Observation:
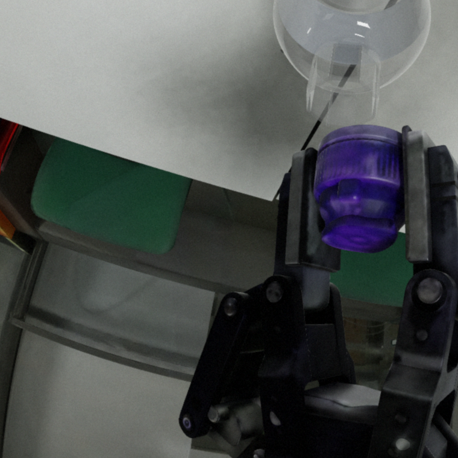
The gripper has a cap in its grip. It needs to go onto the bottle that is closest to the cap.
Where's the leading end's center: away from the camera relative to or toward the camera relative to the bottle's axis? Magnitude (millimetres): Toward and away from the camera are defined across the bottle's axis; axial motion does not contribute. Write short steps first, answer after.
Leading end at (369, 154), bottle at (341, 104)
Gap along the axis ≈ 21.6 mm
Pushed straight on, it lands at (371, 105)
Its miss has a component of 1.9 px toward the camera
Scale that way ≈ 1.98 px/mm
Offset = 1.9 / 1.98 = 1.0 mm
Answer: Toward, 1.0 mm
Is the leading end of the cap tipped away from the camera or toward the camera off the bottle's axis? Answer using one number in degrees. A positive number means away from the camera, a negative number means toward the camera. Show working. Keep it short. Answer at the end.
If it were straight, the cap would be seen about 53° from end-on
It's seen about 59° from end-on
Its rear end leans 59 - 53 = 6° away from the camera, so its leading end points toward the camera
Answer: -6
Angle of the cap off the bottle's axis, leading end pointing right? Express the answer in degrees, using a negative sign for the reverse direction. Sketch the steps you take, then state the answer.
Leading end at (369, 154)
20 mm back along its center line: (364, 213)
If it were straight, that would be at (366, 210)
The difference has a component of 2.1 px left
At about 3.48 px/mm, that's 2.1 / 3.48 = 0.6 mm
Its rear end leans asin(0.6 / 20) = 2° that way, so its leading end points right
Answer: 2
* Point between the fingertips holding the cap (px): (368, 149)
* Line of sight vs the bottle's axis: 46°
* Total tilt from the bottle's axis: 6°
